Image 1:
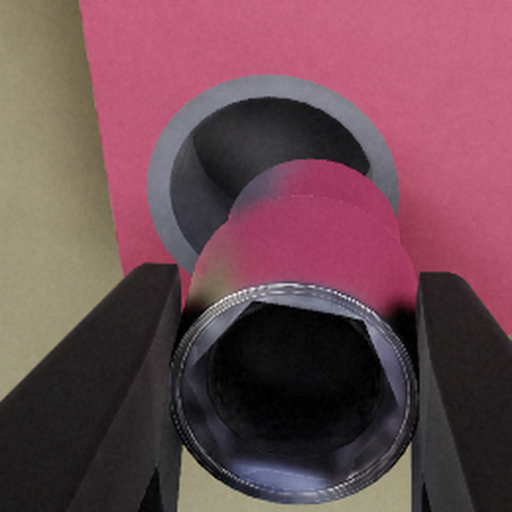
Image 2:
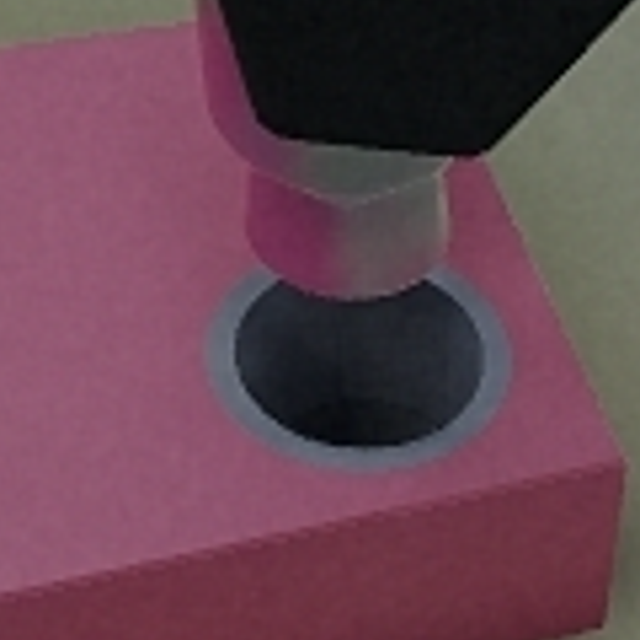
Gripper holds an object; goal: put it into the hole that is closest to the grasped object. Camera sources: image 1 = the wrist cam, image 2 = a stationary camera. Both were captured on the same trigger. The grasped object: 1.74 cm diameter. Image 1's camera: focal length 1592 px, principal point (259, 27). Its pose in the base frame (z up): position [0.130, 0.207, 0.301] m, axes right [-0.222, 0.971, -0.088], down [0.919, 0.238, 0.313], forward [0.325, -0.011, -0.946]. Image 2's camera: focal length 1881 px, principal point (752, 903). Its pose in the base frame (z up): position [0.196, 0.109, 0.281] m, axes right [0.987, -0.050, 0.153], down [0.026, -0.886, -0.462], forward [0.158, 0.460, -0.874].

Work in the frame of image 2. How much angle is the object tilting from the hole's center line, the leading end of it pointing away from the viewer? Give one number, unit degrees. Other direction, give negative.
0
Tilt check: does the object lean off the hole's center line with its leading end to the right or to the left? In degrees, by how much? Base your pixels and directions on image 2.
0 degrees
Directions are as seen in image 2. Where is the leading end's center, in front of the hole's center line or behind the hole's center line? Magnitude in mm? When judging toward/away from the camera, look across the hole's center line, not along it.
Behind, 4.0 mm
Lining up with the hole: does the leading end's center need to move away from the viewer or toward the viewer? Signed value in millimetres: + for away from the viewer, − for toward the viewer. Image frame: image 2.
-4.0
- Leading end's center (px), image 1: (312, 237)
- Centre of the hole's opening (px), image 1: (272, 193)
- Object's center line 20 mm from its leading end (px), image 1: (297, 361)
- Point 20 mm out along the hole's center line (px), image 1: (250, 302)
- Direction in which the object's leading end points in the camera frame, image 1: [0.09, -0.31, 0.95]
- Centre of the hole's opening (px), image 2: (360, 353)
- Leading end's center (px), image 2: (347, 225)
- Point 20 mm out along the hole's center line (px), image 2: (351, 129)
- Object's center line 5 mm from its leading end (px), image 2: (345, 168)
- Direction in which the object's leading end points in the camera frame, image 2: [-0.15, 0.46, 0.87]
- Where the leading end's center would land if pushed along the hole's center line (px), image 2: (351, 312)
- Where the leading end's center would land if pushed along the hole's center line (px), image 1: (318, 195)
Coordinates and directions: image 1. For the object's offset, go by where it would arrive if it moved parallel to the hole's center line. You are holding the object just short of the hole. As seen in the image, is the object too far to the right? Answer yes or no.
Yes
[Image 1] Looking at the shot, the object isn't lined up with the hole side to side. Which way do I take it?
Left
